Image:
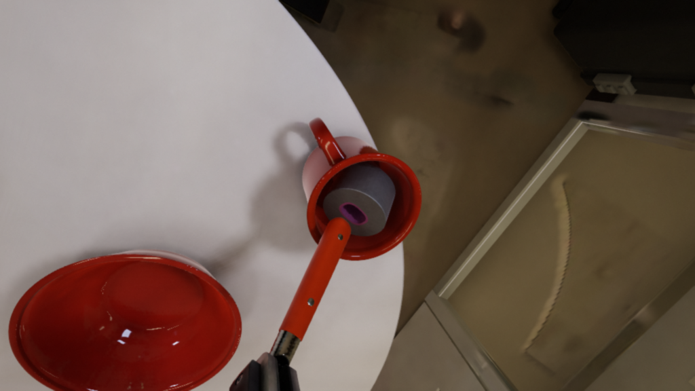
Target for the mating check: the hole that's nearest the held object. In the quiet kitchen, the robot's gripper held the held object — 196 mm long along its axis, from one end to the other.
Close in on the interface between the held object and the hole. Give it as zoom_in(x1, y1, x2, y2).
zoom_in(260, 140, 400, 280)
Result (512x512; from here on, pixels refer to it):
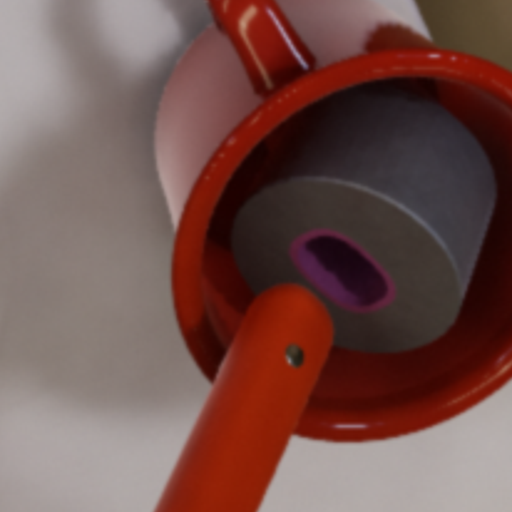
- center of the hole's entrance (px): (342, 272)
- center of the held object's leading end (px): (304, 295)
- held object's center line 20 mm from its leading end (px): (270, 371)
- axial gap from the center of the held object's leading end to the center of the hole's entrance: 15 mm
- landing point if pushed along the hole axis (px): (328, 246)
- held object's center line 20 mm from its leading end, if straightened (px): (269, 370)
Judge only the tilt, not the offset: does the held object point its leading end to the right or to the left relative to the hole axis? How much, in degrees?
0°
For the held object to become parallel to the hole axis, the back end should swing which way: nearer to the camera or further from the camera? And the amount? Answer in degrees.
1° nearer
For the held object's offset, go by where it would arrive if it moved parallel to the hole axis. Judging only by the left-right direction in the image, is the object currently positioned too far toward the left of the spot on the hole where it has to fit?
Yes
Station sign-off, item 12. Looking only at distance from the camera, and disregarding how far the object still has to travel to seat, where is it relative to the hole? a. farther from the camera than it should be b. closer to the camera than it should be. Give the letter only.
b
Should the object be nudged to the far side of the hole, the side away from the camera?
Yes
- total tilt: 1°
